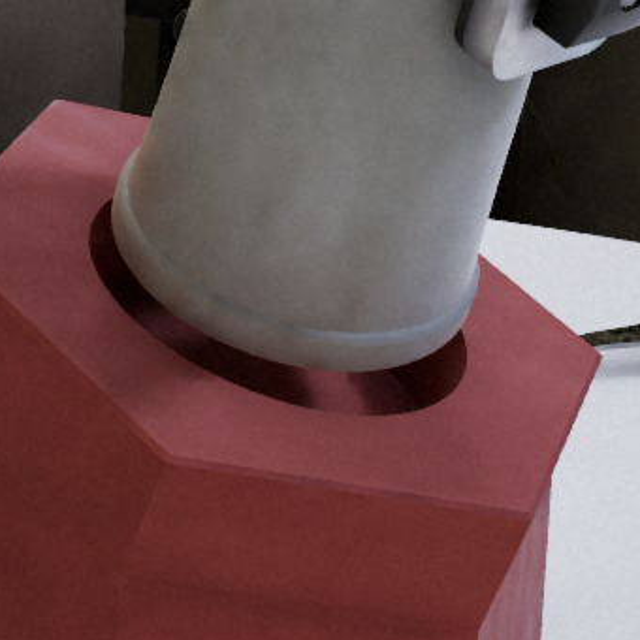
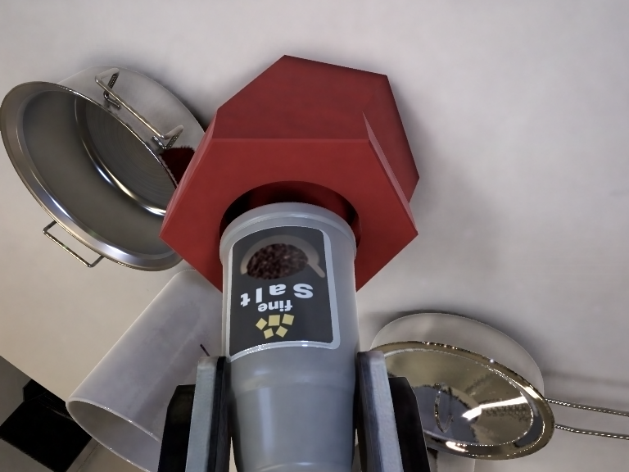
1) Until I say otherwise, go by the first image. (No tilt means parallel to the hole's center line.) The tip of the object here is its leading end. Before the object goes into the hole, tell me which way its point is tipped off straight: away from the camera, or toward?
Away
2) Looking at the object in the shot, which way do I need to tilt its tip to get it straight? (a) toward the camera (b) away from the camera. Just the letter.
a
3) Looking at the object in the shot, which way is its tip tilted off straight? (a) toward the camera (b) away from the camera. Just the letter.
b
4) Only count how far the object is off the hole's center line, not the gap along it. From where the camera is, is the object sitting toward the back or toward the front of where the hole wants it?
back
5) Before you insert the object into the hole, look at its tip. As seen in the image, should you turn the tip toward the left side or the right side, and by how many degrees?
The left side, 4 degrees
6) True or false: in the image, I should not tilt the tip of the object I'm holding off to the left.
False
